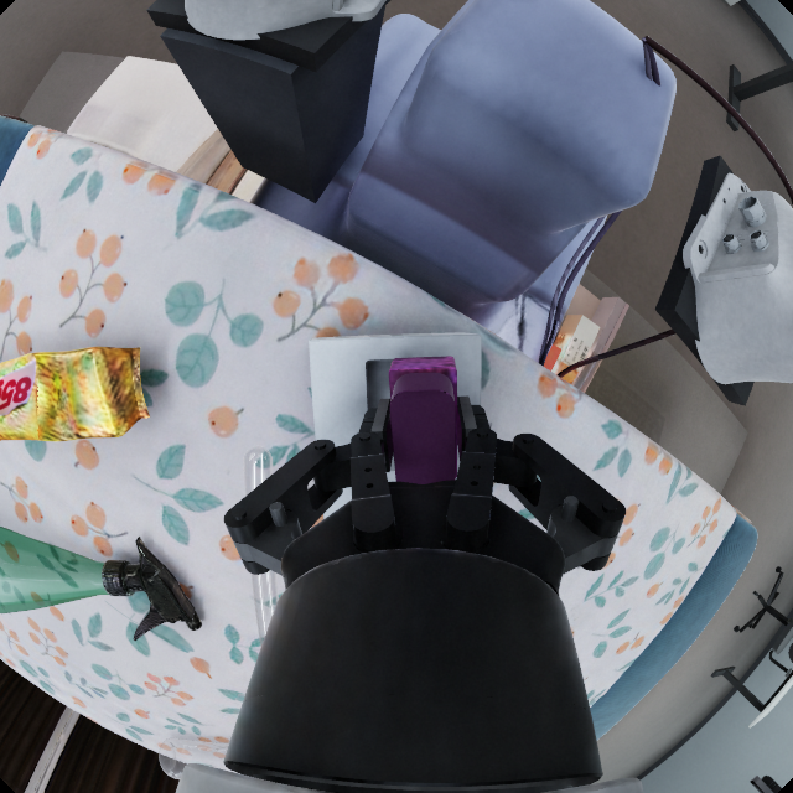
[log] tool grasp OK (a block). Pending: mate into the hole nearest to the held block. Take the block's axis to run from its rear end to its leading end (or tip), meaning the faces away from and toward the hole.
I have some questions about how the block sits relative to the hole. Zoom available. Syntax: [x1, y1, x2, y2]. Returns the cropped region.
[300, 280, 520, 500]
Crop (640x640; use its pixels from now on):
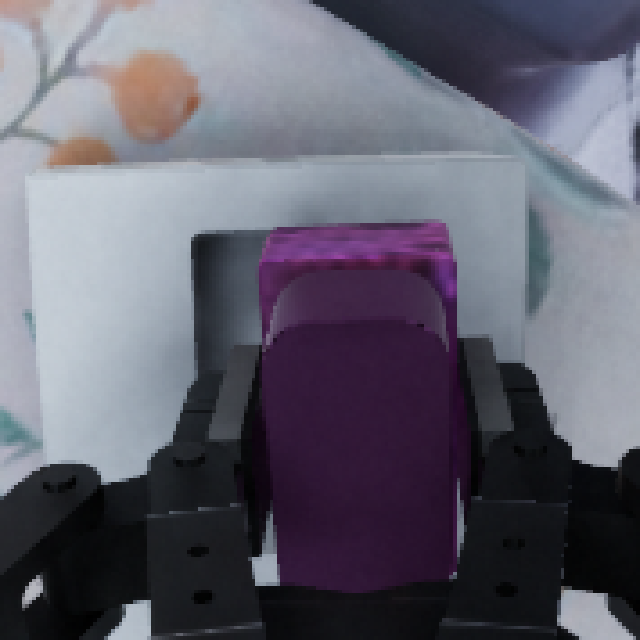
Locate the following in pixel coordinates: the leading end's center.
(365, 384)
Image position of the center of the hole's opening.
(286, 396)
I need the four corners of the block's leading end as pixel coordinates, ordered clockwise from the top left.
(266, 226), (449, 219), (451, 524), (290, 528)
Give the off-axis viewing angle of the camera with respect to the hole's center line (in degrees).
16
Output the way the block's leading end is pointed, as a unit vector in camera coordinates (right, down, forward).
[0.08, -0.39, 0.92]
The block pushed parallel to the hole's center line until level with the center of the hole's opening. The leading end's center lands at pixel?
(353, 372)
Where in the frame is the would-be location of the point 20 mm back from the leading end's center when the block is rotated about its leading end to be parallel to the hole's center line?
(390, 411)
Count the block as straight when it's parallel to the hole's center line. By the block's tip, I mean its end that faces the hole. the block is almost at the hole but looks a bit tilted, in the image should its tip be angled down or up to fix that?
its tip should be angled down.
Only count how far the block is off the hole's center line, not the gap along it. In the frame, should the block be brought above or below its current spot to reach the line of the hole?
Below
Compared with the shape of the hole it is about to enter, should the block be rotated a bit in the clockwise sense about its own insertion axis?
Yes
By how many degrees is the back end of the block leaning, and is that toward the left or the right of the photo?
13°, toward the left.
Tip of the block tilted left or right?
Right
